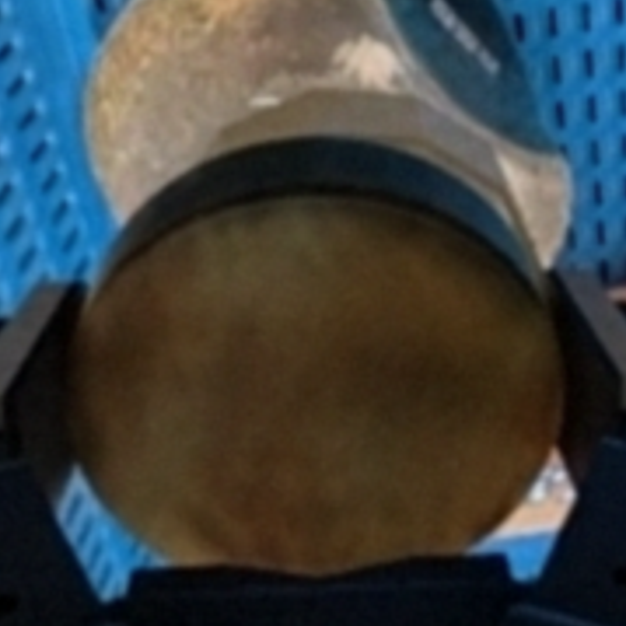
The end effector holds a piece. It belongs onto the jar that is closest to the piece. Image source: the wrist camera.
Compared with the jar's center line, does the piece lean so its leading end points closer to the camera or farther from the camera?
farther
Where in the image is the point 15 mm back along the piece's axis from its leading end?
x=318, y=404
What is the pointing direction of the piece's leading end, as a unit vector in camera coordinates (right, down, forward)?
[-0.06, -0.39, 0.92]
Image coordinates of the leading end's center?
x=317, y=338
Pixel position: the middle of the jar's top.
x=350, y=300
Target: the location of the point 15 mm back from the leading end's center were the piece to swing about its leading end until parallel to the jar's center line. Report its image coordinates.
x=319, y=411
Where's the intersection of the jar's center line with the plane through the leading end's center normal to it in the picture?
x=352, y=332
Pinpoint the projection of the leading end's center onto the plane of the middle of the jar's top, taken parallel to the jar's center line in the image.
x=316, y=306
